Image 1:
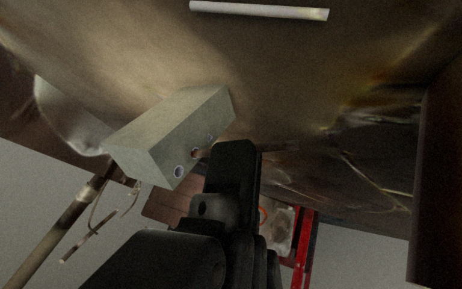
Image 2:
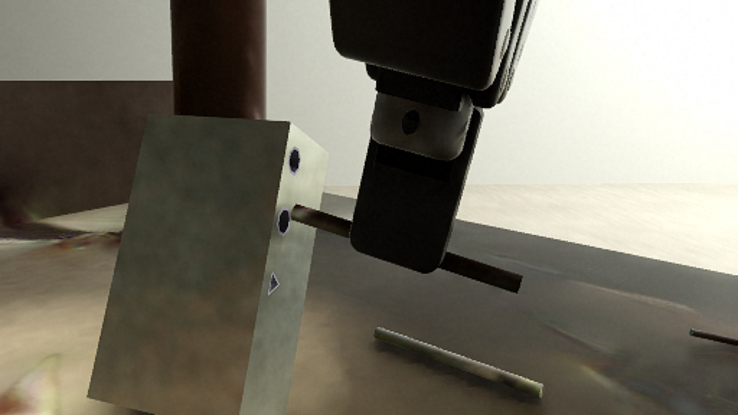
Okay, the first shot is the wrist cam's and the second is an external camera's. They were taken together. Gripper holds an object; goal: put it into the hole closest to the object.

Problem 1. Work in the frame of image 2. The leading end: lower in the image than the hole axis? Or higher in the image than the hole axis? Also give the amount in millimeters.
2.5 mm higher
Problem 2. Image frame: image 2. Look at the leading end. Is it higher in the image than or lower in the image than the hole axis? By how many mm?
2.5 mm higher
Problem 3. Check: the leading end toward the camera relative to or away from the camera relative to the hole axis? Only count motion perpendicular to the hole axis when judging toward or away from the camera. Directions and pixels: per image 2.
away
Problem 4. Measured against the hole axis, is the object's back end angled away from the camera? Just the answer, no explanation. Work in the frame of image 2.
yes
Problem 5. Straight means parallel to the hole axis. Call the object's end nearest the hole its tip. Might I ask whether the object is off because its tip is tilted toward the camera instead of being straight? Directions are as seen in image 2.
Yes
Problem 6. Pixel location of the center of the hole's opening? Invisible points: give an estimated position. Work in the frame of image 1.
x=195, y=153
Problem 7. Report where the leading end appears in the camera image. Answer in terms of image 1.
x=193, y=154
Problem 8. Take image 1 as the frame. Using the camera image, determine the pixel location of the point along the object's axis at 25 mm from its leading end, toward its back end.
x=233, y=150
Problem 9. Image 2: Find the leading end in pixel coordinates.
x=294, y=212
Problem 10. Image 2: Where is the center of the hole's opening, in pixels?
x=284, y=221
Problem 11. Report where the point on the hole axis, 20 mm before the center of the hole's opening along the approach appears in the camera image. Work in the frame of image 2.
x=362, y=230
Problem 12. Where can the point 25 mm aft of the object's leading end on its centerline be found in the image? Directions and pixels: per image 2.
x=390, y=243
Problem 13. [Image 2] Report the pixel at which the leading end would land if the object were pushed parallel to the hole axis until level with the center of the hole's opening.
x=289, y=211
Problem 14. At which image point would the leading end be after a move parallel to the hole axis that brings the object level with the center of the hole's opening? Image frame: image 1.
x=191, y=153
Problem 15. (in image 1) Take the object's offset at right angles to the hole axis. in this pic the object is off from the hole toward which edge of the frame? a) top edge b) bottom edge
b
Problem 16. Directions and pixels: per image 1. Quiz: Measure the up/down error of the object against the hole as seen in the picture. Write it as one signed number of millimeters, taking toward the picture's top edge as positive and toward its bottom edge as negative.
-0.7 mm
